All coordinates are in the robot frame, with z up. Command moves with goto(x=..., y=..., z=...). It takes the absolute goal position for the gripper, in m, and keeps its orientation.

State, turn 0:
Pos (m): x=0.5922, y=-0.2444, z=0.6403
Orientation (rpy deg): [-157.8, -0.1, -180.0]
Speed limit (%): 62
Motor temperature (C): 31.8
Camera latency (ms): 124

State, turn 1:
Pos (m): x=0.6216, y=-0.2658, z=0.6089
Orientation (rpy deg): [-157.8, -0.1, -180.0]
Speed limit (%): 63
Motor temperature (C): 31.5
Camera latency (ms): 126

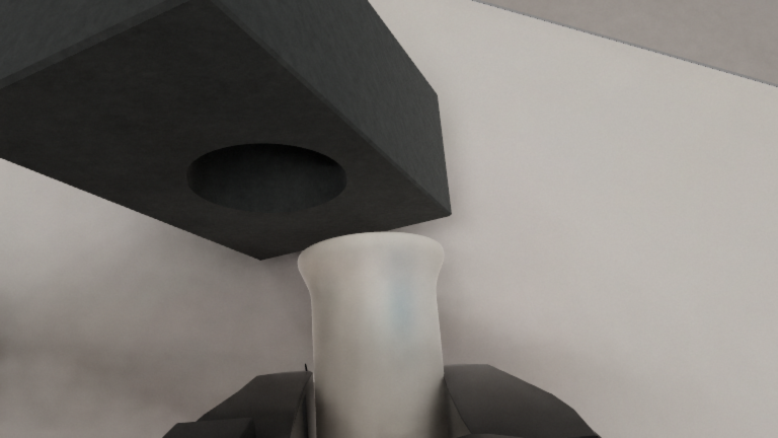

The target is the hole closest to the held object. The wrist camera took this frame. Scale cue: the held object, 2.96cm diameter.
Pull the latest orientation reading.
[-157.8, -0.1, -180.0]
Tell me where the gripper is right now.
x=0.6216, y=-0.2658, z=0.6089
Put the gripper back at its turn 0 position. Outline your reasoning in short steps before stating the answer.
Now at x=0.6216, y=-0.2658, z=0.6089
Move by x=-0.0294, y=0.0214, z=0.0314
x: 0.6216 - 0.0294 = 0.5922
y: -0.2658 + 0.0214 = -0.2444
z: 0.6089 + 0.0314 = 0.6403
Answer: goto(x=0.5922, y=-0.2444, z=0.6403)
